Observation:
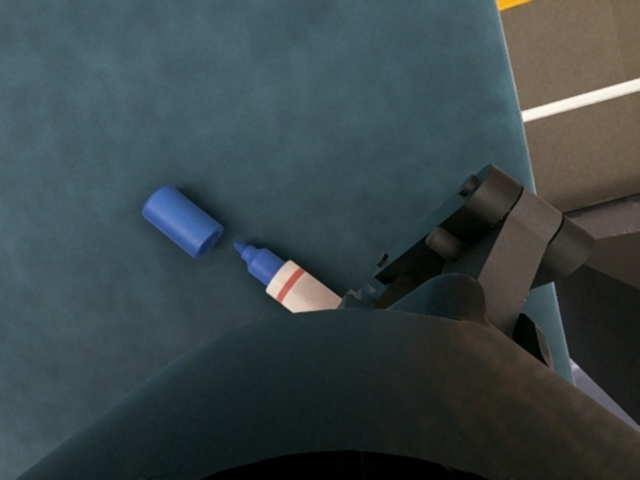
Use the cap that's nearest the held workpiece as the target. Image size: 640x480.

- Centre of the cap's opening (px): (209, 243)
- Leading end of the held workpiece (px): (234, 242)
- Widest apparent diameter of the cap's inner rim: 31 px
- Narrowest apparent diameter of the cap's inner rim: 7 px
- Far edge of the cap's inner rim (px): (212, 244)
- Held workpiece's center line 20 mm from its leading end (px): (268, 268)
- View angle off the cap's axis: 77°
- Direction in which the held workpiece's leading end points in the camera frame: [-0.80, -0.59, 0.13]
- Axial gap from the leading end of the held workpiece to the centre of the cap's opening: 8.3 mm
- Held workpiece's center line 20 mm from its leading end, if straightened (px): (268, 269)
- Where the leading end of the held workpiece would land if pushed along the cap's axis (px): (220, 231)
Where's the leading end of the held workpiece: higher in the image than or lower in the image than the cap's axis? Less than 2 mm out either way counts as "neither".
Higher
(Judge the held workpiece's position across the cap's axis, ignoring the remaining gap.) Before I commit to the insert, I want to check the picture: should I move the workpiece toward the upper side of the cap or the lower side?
Move it toward the lower side in the picture.
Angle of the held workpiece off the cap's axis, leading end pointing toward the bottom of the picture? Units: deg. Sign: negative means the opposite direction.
1
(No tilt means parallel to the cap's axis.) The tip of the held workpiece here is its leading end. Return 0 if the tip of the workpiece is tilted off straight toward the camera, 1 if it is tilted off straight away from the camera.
1
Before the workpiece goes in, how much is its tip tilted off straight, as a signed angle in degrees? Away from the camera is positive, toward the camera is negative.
+7°
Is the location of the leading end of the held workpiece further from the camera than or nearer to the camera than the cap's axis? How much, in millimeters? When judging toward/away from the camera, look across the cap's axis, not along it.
1.5 mm further
